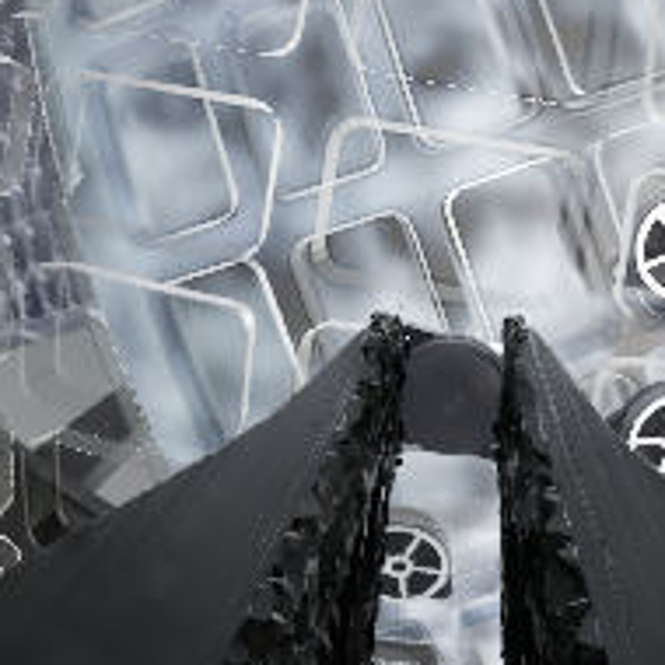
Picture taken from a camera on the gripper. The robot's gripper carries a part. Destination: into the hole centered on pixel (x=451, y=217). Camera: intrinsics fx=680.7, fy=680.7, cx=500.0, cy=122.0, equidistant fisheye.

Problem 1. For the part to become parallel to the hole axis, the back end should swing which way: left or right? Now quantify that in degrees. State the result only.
Right, 4 degrees

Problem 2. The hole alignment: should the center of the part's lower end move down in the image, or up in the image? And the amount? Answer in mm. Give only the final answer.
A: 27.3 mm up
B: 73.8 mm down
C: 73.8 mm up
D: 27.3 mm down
A

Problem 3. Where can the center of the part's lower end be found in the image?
[451, 390]

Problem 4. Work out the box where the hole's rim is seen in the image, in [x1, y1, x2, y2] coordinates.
[304, 109, 596, 318]

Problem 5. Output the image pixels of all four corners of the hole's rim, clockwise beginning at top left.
[330, 109], [596, 153], [570, 318], [304, 279]

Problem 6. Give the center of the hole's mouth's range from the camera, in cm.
10.5 cm

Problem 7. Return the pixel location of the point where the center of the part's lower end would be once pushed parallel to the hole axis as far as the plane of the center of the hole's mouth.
[451, 387]

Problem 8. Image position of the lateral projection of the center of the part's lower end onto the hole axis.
[451, 218]
